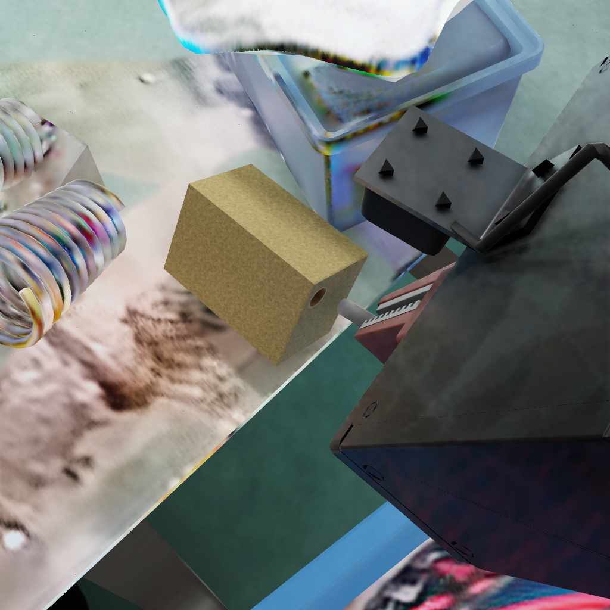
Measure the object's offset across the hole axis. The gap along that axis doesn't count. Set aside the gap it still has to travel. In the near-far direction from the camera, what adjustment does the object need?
Move it nearer the camera.

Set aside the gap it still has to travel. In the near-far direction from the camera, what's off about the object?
It's too far from the camera.

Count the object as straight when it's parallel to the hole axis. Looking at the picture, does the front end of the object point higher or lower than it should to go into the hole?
lower

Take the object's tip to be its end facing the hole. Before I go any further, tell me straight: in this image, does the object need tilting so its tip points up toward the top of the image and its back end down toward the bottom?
Yes

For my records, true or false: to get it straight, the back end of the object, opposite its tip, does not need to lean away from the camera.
True

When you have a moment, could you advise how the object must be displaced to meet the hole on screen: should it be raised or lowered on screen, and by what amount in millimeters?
Lowered, 3.1 mm

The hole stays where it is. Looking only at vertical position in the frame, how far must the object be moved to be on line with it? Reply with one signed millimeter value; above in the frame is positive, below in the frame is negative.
-3.1 mm
